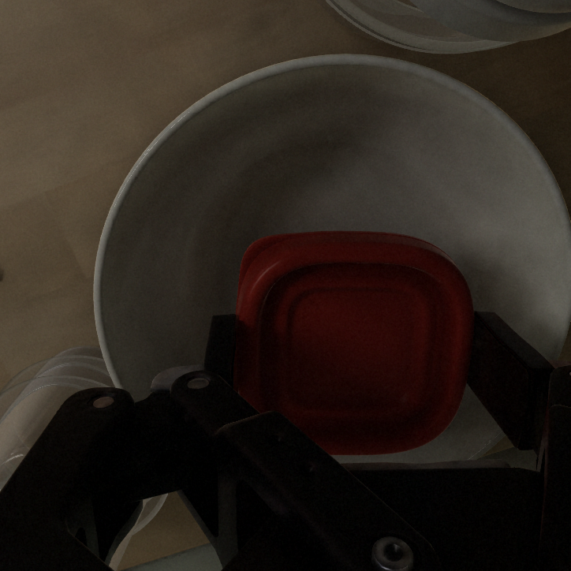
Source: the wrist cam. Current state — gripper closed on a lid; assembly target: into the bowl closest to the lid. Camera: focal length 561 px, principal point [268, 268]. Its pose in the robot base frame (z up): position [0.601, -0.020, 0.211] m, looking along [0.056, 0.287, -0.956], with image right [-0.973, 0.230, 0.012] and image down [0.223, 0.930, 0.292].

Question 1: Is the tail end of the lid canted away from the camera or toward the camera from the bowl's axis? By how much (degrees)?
Away, 1°

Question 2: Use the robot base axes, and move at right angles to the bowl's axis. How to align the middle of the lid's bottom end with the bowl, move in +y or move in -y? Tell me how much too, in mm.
-y, 7 mm

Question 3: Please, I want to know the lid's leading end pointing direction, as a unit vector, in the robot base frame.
[0.02, -0.02, -1.00]

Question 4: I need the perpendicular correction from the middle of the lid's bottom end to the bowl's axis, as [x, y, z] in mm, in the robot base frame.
[1.2, -7.0, 0.0]

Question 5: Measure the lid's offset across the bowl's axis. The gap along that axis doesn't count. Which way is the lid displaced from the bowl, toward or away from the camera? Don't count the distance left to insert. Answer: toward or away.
away

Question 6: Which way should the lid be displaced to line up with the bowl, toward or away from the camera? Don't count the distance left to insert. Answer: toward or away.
toward

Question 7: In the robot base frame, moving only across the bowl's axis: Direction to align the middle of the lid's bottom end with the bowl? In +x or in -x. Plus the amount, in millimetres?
+x, 1 mm

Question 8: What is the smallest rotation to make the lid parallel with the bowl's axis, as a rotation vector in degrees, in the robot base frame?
[1, 1, 0]

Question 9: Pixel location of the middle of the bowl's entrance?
[335, 312]

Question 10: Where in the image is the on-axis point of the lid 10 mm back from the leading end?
[351, 352]

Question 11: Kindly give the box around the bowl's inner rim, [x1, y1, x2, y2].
[102, 67, 565, 504]

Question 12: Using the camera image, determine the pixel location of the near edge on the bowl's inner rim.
[255, 81]

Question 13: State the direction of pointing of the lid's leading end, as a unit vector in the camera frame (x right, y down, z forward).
[-0.03, -0.31, 0.95]

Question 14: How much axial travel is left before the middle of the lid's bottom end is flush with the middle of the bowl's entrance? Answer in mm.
3 mm

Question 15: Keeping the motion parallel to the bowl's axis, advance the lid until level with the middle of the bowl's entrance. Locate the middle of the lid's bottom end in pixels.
[344, 333]

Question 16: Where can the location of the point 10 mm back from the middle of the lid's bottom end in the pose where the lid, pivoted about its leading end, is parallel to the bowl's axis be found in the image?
[350, 351]
